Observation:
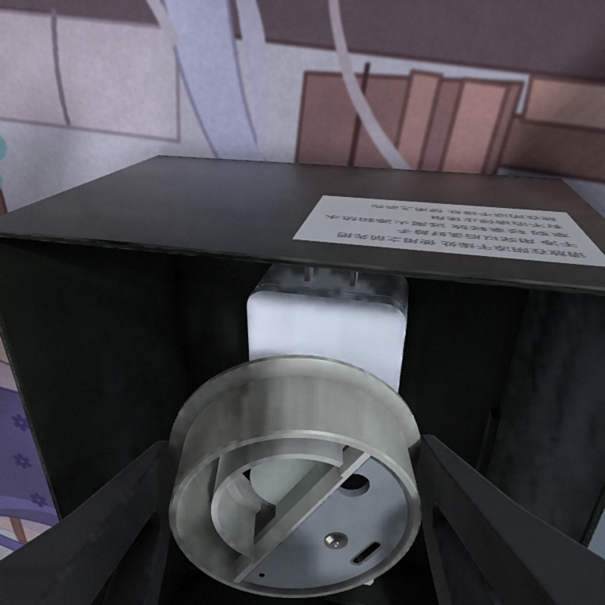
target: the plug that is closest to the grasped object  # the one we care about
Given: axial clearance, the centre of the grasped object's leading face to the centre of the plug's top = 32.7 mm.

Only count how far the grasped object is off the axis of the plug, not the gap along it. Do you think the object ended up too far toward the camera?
Yes
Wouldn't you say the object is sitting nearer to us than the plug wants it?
Yes
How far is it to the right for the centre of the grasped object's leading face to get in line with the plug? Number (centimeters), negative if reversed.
0.1
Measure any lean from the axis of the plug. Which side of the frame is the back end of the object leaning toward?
Right
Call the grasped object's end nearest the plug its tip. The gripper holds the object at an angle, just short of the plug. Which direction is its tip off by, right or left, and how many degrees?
Left, 13 degrees
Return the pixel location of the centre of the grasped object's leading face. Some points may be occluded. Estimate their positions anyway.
(295, 453)
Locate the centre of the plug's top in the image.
(321, 379)
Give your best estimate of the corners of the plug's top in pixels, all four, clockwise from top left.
(243, 287), (409, 304), (390, 461), (251, 438)
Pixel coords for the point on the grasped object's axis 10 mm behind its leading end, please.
(295, 488)
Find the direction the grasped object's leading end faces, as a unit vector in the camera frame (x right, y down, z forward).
[-0.01, -0.48, 0.88]
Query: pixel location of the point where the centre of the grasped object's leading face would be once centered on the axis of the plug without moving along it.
(295, 460)
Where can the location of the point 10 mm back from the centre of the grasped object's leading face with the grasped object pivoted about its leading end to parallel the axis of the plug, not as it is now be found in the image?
(284, 487)
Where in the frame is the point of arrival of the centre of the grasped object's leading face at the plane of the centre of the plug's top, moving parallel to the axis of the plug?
(321, 373)
